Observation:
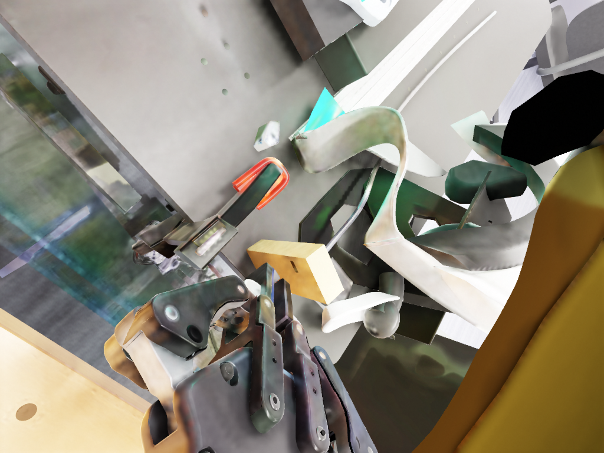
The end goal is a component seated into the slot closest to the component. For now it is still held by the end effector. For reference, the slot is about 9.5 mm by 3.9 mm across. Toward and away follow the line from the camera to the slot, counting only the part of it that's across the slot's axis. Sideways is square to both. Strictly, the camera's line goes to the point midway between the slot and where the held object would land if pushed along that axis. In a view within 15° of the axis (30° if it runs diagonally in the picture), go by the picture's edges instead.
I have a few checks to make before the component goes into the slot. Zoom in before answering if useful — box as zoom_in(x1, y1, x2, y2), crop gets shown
zoom_in(250, 200, 350, 300)
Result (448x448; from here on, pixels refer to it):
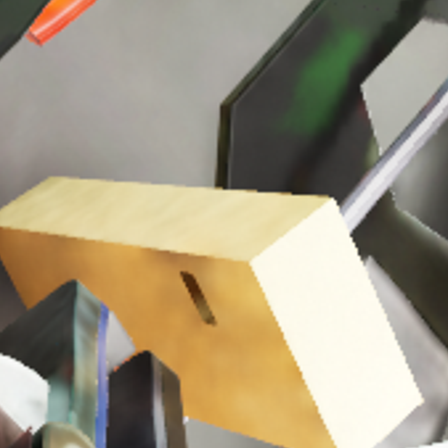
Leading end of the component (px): (123, 328)
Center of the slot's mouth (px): (198, 298)
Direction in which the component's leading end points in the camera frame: [0.73, -0.57, 0.38]
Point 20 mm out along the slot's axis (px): (97, 376)
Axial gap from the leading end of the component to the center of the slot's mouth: 9.1 mm
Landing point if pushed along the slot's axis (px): (167, 295)

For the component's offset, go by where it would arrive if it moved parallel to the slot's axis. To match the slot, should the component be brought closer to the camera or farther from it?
Closer

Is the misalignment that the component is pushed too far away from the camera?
Yes

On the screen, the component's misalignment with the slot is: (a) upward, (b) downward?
(a) upward

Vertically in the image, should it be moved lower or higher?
Lower

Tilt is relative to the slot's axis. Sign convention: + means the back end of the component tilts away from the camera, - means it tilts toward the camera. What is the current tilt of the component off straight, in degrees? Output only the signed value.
+8.3
